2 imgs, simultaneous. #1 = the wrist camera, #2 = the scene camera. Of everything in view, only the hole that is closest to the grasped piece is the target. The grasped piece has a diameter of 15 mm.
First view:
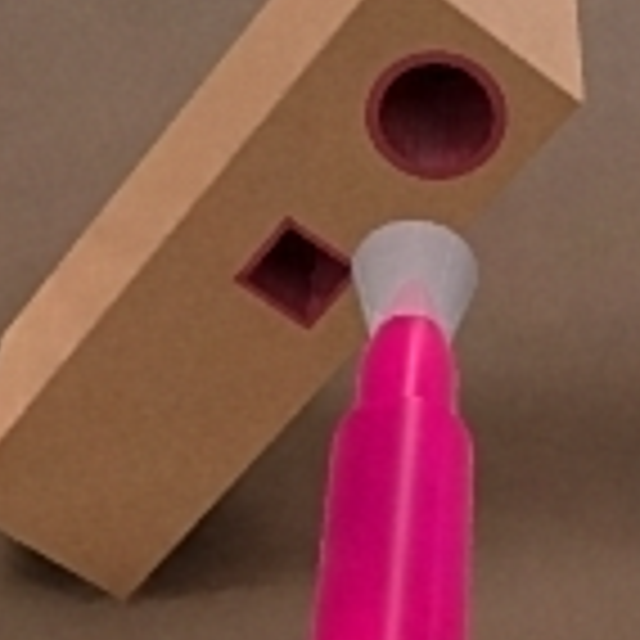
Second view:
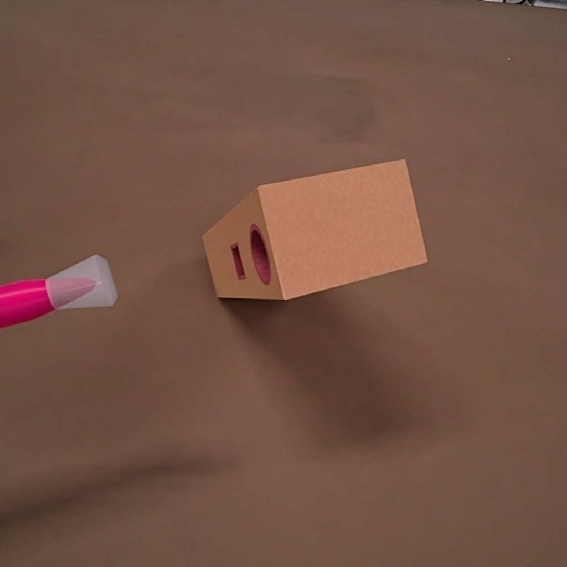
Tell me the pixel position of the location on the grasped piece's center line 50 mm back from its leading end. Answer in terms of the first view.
(396, 545)

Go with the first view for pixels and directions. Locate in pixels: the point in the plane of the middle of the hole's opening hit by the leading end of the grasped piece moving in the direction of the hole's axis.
(424, 99)

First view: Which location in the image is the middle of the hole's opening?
(436, 116)

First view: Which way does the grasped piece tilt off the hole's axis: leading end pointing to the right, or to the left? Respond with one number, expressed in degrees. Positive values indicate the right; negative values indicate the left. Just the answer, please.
0

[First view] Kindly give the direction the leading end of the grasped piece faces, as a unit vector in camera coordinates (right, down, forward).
[0.00, -0.66, 0.75]

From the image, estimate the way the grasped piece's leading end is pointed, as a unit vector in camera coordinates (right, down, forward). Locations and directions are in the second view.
[0.93, -0.27, 0.24]

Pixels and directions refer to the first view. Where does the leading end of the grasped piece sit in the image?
(415, 263)

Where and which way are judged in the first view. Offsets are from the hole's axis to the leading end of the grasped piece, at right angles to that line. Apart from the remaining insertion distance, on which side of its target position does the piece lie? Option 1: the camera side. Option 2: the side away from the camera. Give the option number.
1

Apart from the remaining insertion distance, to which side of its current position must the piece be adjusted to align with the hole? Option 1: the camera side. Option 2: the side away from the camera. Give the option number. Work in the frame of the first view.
2

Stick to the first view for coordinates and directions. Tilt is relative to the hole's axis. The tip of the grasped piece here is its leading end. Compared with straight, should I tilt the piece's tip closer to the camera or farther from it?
Farther from the camera.

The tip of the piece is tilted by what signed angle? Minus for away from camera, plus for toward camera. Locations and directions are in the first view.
+4°

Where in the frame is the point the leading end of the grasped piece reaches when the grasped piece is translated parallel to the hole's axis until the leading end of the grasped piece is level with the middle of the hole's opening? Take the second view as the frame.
(258, 245)

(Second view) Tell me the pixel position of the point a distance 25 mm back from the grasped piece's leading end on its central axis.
(16, 303)

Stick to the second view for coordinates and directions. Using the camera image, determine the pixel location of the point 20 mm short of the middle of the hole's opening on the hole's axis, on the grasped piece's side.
(196, 269)

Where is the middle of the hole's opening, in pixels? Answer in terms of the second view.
(259, 254)

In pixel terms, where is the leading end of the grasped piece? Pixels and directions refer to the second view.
(112, 278)

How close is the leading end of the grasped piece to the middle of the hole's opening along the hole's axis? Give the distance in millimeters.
43.5 mm

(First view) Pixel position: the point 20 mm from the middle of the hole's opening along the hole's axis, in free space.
(433, 187)
